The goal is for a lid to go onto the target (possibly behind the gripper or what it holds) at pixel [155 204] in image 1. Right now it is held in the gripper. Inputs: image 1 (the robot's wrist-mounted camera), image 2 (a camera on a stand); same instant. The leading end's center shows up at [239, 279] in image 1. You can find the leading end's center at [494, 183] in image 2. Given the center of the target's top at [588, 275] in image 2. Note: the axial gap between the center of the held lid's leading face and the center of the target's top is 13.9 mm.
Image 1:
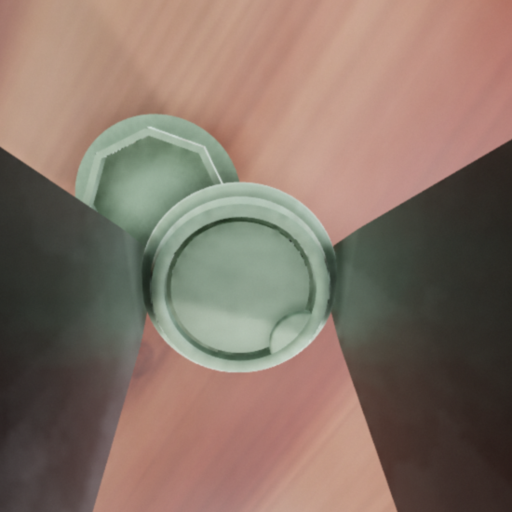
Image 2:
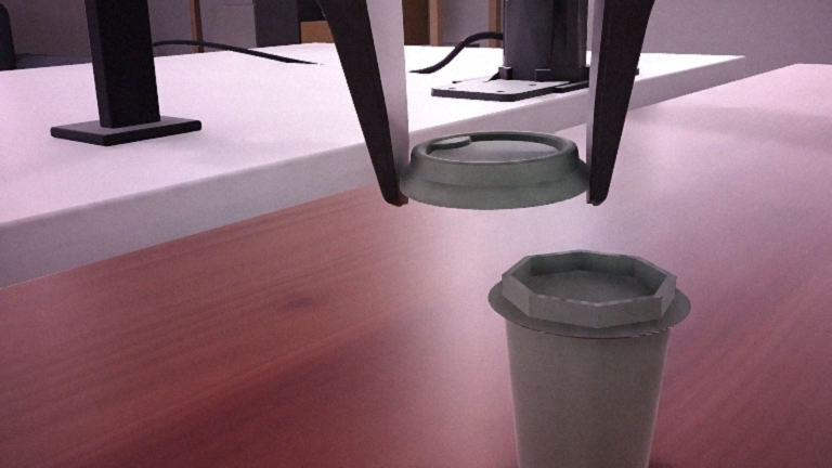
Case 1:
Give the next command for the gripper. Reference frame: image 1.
Move the lid 17.3 mm left and 11.5 mm toward the top of the picture. Then guide it straight on.

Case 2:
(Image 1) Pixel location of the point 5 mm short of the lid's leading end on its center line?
[240, 288]

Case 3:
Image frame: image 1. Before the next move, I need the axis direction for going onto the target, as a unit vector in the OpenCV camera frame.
[-0.01, -0.28, 0.96]

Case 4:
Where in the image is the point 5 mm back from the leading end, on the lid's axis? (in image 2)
[493, 157]

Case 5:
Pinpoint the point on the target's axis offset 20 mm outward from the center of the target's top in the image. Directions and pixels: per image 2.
[592, 164]

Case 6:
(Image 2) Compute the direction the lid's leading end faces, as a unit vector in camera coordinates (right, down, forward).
[0.05, 0.95, 0.30]

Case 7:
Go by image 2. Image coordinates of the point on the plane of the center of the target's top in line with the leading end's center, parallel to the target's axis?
[494, 253]

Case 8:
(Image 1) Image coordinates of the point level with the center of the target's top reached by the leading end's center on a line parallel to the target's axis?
[239, 257]
